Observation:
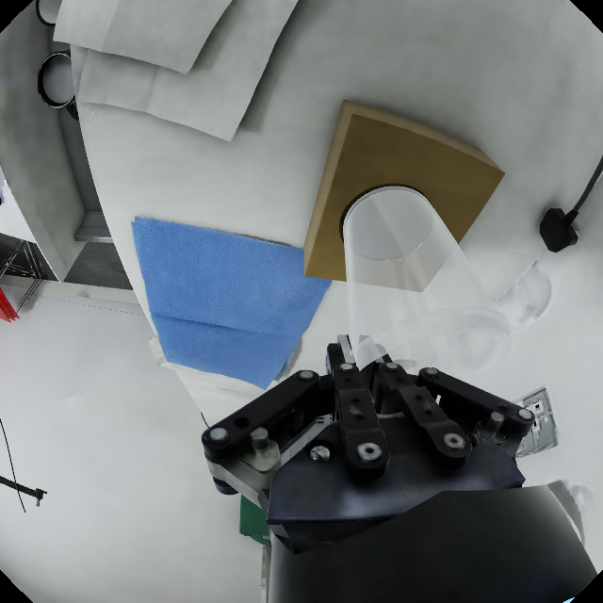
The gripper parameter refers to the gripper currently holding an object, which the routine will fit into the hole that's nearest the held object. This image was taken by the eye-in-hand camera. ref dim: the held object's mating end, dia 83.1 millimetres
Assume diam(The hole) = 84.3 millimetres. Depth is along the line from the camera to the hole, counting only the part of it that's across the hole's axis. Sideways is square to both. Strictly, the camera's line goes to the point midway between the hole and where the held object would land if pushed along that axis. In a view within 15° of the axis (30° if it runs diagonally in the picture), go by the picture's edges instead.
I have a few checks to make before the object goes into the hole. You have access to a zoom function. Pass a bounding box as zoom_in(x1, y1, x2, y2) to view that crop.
zoom_in(250, 170, 540, 460)
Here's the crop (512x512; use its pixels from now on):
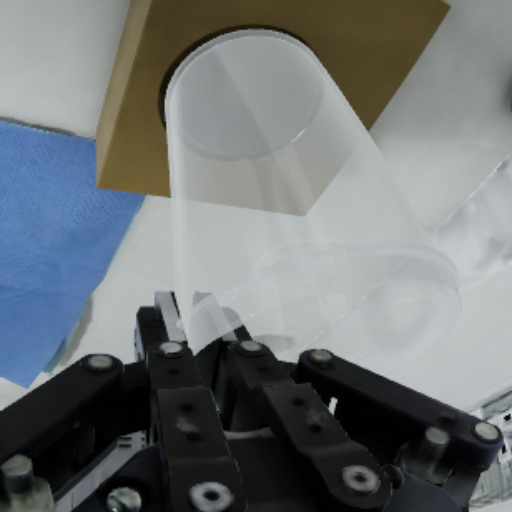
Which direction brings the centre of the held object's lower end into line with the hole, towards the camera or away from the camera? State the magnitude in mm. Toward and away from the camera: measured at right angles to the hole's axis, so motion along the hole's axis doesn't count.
1.0 mm away
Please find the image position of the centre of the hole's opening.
(244, 99)
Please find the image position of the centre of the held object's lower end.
(246, 99)
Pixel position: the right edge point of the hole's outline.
(325, 73)
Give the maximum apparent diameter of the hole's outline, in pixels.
172
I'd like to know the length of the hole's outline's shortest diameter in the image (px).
133
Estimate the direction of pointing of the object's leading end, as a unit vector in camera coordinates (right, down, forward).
[0.00, -0.80, 0.60]
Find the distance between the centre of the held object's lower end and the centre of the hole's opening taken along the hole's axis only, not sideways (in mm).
1.4
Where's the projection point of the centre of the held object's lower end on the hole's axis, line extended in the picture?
(245, 101)
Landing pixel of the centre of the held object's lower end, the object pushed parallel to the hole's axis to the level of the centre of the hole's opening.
(246, 97)
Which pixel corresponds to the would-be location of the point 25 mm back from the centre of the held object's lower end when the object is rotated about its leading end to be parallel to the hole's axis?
(259, 134)
